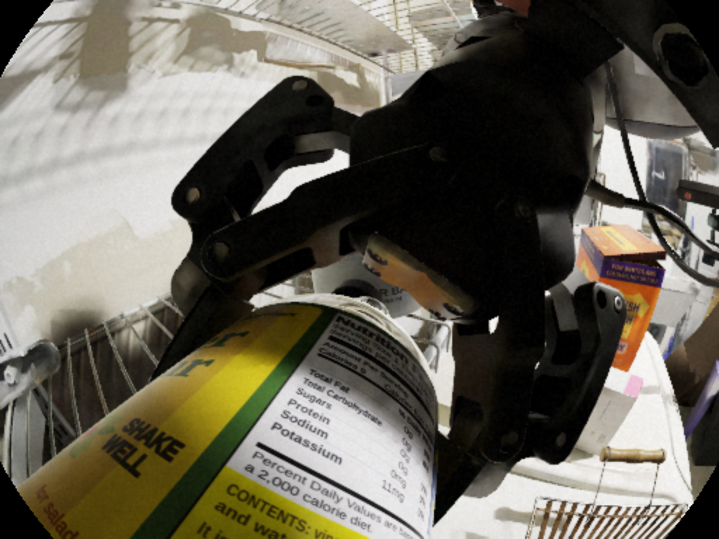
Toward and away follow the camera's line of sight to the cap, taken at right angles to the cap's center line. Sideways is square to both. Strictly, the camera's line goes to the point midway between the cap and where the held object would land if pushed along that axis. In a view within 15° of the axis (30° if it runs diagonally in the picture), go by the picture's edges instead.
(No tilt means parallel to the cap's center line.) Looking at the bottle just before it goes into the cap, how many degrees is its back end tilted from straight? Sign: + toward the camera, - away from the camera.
+7°
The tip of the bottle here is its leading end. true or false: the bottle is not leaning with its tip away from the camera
false
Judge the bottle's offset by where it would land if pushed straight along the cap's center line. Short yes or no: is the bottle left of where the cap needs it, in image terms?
No
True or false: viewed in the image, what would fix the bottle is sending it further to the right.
False
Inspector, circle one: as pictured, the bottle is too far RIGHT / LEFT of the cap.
Right
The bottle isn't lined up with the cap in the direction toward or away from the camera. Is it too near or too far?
Too near
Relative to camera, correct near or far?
Far
